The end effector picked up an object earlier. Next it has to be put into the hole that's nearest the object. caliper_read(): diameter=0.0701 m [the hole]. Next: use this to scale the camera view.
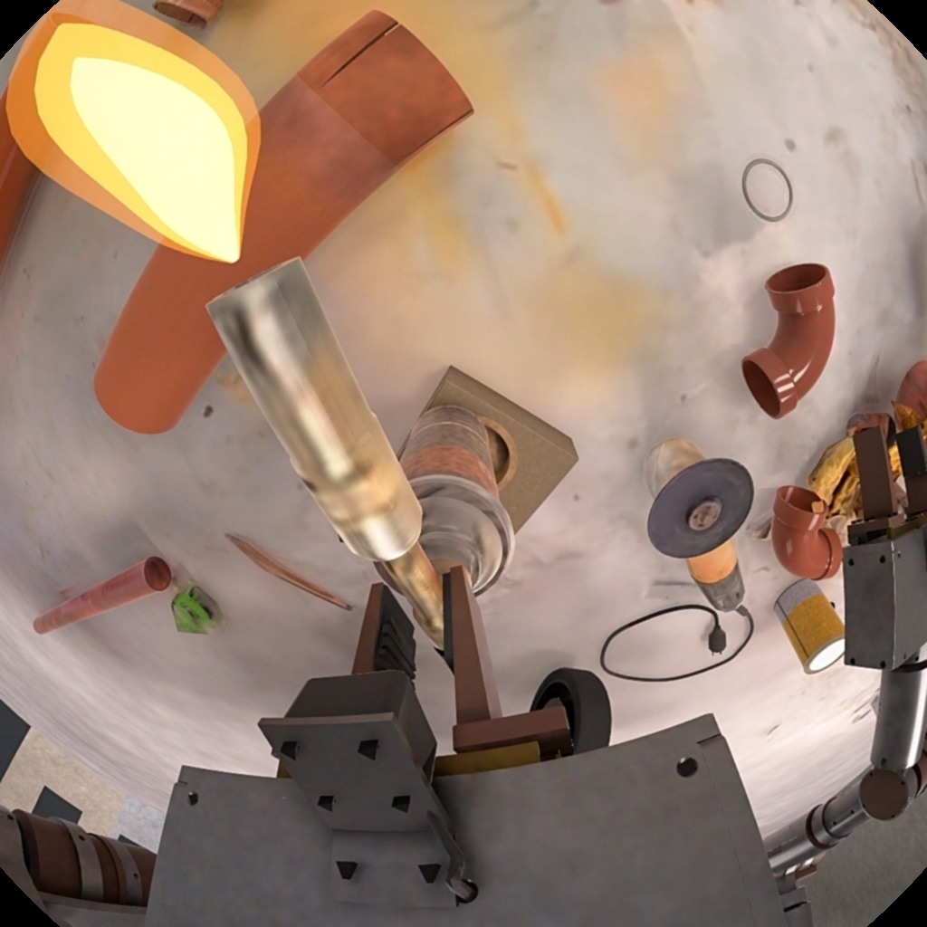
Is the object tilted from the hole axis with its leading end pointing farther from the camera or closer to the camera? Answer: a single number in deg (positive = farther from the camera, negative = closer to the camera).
10
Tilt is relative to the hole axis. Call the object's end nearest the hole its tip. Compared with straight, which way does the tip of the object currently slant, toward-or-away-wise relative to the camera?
Away from the camera
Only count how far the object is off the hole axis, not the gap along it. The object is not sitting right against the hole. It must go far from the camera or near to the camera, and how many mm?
Far from the camera, by 15 mm.
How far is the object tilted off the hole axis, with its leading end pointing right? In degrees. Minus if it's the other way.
-2
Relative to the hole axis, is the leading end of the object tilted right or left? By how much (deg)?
2° left
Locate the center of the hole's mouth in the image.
(469, 459)
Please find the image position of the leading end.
(449, 443)
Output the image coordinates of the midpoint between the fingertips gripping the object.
(427, 600)
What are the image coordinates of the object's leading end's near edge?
(454, 405)
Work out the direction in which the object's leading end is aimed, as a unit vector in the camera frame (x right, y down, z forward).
[0.00, -0.33, 0.94]
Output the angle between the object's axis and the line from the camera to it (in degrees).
17
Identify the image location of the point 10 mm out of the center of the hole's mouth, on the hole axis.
(468, 465)
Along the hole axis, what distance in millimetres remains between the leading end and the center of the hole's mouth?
6 mm
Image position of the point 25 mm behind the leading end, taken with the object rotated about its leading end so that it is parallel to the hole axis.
(446, 458)
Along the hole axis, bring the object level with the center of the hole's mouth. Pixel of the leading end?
(449, 440)
